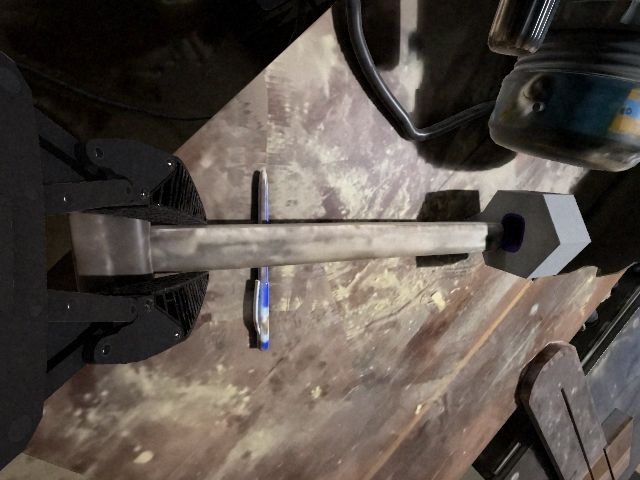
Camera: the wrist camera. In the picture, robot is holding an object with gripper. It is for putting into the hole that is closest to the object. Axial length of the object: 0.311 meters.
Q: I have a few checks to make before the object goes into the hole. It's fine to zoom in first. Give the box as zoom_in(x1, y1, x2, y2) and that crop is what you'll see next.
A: zoom_in(420, 190, 580, 350)
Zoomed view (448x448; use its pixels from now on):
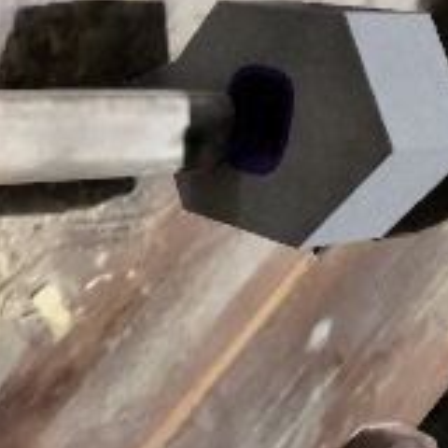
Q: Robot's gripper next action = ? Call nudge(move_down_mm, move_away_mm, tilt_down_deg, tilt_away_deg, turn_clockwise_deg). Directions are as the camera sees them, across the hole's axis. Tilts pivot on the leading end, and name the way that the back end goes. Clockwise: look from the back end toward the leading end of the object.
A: nudge(-2.3, -13.0, 1, 1, 0)
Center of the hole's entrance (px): (255, 120)
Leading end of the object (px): (210, 129)
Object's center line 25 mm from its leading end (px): (155, 132)
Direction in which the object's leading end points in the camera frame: [0.91, -0.04, 0.41]
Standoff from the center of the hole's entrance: 3.5 mm
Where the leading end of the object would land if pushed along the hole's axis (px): (218, 129)
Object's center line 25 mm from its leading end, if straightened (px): (153, 133)
